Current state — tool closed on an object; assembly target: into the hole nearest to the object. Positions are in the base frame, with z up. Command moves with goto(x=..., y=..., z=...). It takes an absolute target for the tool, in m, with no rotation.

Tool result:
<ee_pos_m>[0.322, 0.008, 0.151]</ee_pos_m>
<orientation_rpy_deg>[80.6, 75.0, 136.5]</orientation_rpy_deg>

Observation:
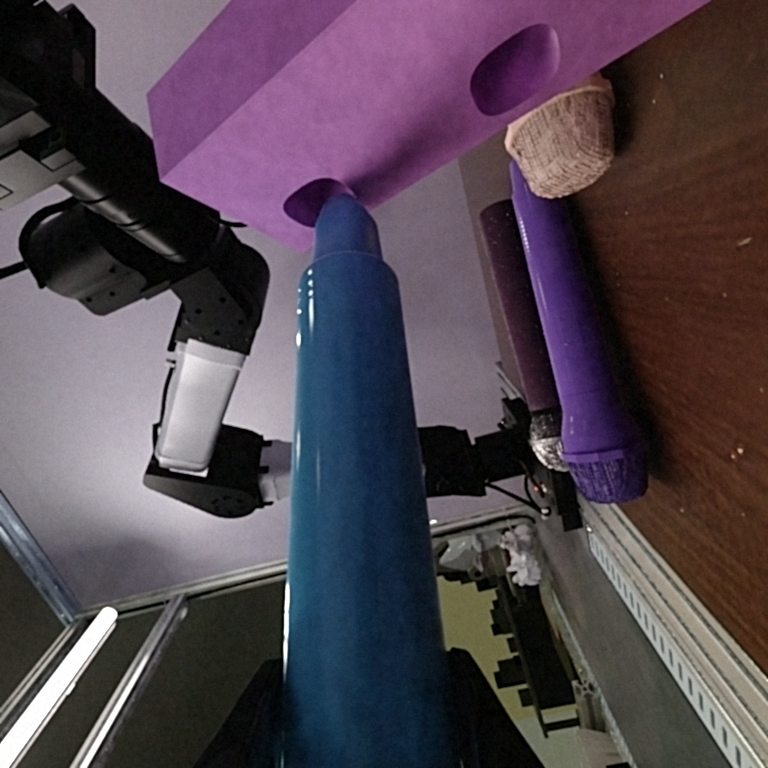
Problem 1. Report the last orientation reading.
[80.6, 75.0, 136.5]
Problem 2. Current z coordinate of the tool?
0.151
